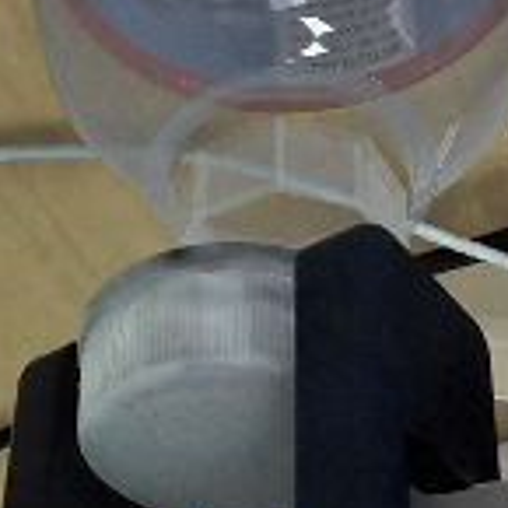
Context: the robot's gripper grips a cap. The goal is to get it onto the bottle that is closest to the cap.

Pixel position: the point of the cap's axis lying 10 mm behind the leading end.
[231, 430]
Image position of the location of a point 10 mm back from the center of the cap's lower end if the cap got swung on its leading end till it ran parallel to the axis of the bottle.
[230, 429]
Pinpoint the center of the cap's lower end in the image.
[233, 341]
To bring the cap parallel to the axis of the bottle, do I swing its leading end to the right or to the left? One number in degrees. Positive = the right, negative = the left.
1
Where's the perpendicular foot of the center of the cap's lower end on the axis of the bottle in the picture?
[287, 362]
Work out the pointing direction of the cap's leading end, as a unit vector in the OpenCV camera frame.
[0.07, -0.82, 0.56]
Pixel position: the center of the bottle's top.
[287, 263]
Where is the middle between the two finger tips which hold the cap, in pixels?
[247, 346]
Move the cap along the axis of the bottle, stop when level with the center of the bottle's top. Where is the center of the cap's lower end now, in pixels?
[236, 241]
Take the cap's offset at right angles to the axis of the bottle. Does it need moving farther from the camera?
Yes.
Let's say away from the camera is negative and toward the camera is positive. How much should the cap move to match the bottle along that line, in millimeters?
-3.2 mm
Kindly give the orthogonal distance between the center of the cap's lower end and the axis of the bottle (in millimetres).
6.0
